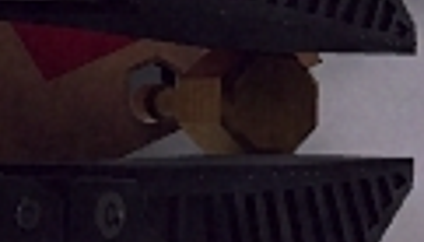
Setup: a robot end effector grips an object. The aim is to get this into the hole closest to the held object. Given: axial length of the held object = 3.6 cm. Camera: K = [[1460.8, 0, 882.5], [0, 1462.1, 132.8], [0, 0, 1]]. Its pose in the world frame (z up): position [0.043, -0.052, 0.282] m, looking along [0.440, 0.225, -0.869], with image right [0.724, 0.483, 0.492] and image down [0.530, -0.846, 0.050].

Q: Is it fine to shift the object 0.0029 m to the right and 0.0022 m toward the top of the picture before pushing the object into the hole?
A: No. Tilt the object's back end 26 degrees to the left, pivoting on its leading end. Then make that move, and guide it straight in.
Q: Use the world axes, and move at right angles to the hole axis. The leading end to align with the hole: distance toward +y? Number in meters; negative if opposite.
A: 0.0035
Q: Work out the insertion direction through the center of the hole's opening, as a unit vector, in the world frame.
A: [0.00, 0.00, -1.00]
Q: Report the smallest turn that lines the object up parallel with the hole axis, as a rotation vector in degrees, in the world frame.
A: [15, -21, 0]
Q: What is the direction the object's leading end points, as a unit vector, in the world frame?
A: [-0.35, -0.26, -0.90]
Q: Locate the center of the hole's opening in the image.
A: x=156, y=87
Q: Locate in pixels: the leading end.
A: x=137, y=103
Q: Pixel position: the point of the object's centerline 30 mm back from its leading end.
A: x=249, y=103
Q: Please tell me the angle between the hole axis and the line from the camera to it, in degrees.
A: 3 degrees
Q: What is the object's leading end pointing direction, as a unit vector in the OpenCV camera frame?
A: [-0.82, -0.01, 0.57]
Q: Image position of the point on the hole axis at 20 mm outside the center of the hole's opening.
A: x=164, y=90
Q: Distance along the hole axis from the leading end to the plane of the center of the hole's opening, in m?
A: Can't tell exactly when looking along the axis: about 0.0000 to 0.0190 m. A look from the side would help.
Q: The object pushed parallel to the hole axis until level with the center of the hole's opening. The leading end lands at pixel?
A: x=135, y=102
